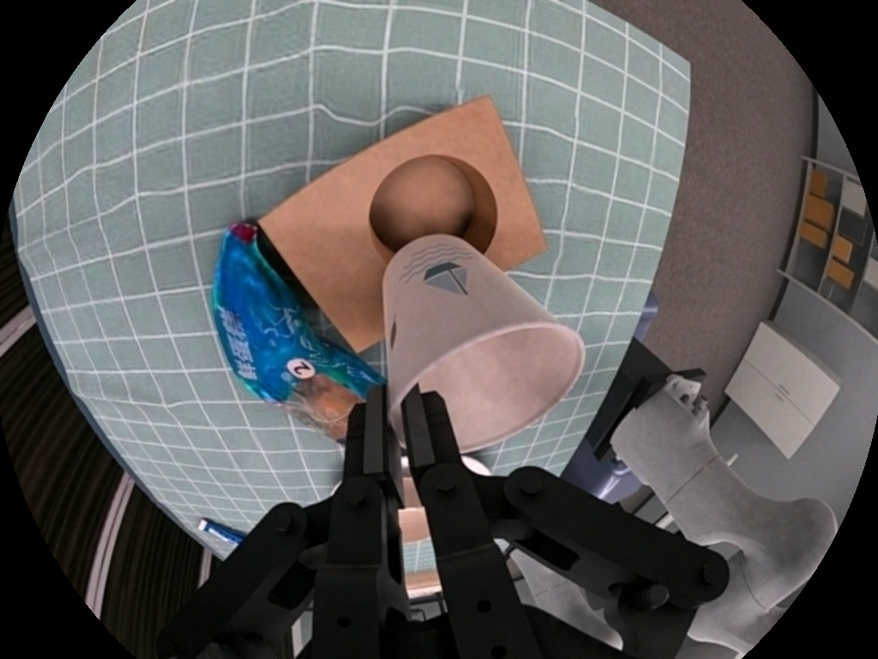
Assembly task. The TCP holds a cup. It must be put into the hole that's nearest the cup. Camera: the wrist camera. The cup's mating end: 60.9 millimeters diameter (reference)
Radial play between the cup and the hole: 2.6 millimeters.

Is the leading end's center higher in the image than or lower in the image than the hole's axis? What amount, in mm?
28.8 mm lower
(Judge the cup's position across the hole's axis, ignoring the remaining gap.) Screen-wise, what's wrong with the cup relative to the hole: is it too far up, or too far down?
It's too far down on the screen.
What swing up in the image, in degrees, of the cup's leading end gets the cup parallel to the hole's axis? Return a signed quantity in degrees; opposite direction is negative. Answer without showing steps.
-12
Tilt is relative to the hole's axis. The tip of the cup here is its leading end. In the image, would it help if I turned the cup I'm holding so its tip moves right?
Yes
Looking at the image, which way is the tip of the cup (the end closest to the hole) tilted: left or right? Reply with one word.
left
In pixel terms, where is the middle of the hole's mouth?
(435, 220)
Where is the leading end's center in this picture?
(432, 278)
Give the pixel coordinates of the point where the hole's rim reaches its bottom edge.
(436, 280)
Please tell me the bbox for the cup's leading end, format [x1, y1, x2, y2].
[383, 233, 478, 316]
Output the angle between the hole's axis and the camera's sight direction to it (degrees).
17
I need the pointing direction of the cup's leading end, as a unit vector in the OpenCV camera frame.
[-0.29, -0.66, 0.69]
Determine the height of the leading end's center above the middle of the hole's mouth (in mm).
6.5
